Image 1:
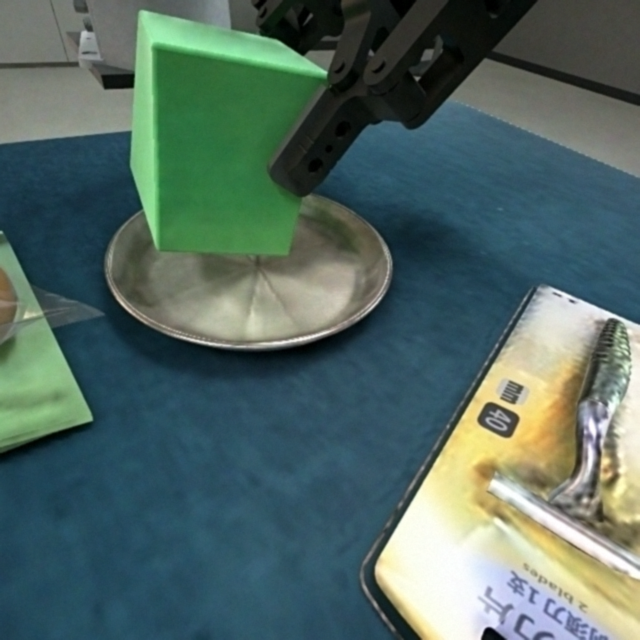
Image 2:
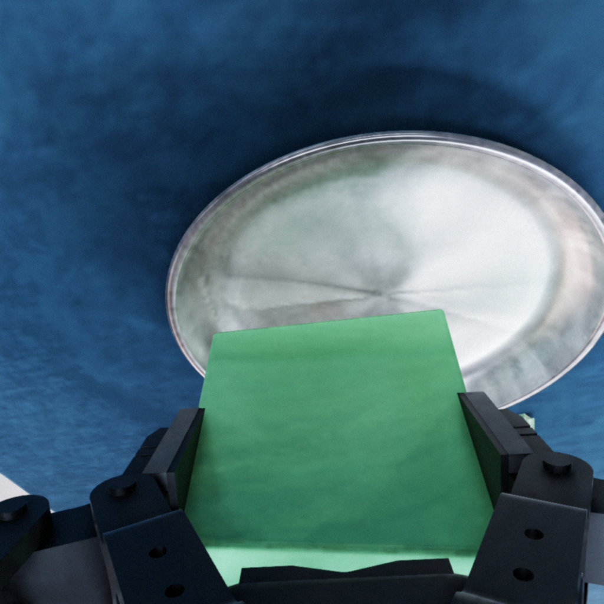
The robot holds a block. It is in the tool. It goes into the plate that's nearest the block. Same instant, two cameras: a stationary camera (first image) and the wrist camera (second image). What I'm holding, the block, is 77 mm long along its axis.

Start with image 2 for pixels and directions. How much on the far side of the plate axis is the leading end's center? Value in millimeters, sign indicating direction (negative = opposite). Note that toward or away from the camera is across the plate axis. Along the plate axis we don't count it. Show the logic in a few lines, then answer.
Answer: Image 2: leading end at (332, 392), plate at (384, 325)
Image 1: leading end at (207, 211), plate at (256, 245)
Let g be the gap along the axis, d the offset away from image 2's camera, and s the offset to the right in image 2
s ≈ -18.0 mm
In image 2 it looks 20.5 mm out along the axis: 0.77 g + 0.63 d + 0.04 s = 20.5
In image 1 it looks -23.4 mm across the axis (right is positive): -0.94 d + 0.34 s = -23.4
Solving: g = 12.5 mm, d = 18.4 mm
=> 18.4

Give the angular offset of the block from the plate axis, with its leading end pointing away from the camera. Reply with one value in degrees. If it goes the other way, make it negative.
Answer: 14

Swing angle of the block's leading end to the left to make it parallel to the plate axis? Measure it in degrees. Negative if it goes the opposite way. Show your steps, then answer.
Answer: Leading end at (332, 392)
50 mm back along its center line: (348, 523)
If it were straight, that would be at (336, 547)
The difference has a component of 14.2 px to the right
At about 3.75 px/mm, that's 14.2 / 3.75 = 3.8 mm
Its back end leans asin(3.8 / 50) = 4° that way, so its leading end points to the left
=> -4
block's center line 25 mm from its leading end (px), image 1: (217, 162)
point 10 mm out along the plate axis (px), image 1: (255, 228)
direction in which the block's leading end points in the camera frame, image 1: [-0.35, 0.70, 0.62]
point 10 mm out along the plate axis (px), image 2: (386, 350)
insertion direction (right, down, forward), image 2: [0.01, -0.74, 0.67]
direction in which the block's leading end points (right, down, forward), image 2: [-0.04, -0.55, 0.84]
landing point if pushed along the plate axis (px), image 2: (331, 362)
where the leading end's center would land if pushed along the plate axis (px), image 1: (210, 232)

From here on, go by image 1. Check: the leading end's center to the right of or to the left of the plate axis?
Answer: left

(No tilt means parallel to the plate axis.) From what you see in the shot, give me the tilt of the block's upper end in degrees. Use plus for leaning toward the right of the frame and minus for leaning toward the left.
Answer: 15°

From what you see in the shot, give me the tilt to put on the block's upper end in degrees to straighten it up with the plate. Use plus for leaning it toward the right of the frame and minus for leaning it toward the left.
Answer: -15°
